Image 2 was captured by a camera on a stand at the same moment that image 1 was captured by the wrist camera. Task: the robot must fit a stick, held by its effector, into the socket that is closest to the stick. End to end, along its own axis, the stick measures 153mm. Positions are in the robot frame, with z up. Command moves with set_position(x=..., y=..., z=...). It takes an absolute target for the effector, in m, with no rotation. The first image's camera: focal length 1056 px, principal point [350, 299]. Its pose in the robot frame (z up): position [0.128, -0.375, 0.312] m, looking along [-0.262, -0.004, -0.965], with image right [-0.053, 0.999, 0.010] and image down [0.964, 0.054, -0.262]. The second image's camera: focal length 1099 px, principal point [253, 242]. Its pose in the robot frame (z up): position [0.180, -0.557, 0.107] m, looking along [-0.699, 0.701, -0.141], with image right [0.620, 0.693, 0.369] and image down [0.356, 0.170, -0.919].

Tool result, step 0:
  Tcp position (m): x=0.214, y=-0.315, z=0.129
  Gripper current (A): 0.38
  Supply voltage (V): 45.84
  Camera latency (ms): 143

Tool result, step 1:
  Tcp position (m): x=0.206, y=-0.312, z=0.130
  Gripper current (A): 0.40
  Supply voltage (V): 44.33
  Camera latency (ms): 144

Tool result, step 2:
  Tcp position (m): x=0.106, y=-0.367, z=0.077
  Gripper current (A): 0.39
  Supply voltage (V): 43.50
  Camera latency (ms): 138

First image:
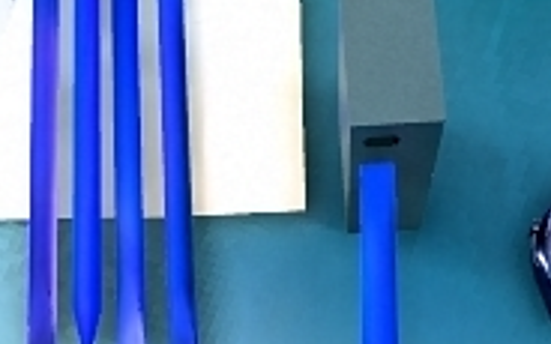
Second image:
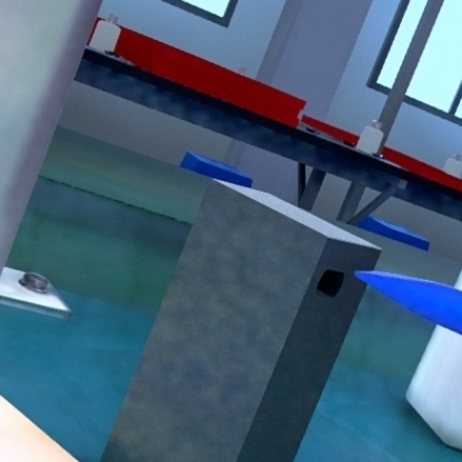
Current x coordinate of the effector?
0.106 m
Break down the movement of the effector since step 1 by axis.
x=-0.100, y=-0.055, z=-0.053
